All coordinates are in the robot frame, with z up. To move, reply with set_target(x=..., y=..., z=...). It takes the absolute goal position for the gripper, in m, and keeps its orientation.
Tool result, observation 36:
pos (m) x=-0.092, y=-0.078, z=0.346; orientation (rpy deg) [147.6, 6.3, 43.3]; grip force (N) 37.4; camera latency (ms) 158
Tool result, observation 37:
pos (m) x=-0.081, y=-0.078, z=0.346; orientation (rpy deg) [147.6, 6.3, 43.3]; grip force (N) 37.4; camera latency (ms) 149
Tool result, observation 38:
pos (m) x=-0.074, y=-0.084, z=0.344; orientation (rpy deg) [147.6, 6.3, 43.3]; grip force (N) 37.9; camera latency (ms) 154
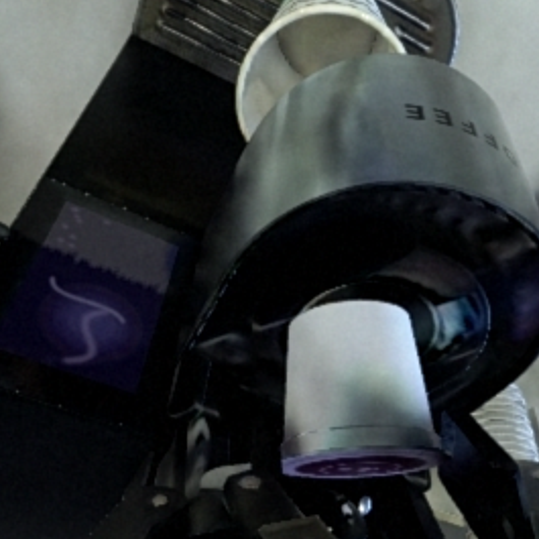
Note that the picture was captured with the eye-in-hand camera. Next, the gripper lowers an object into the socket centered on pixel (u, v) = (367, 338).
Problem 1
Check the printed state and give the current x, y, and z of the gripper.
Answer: x=-0.074, y=-0.084, z=0.344
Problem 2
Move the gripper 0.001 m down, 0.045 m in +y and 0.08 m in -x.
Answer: set_target(x=-0.154, y=-0.039, z=0.343)
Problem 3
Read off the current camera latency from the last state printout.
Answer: 154 ms
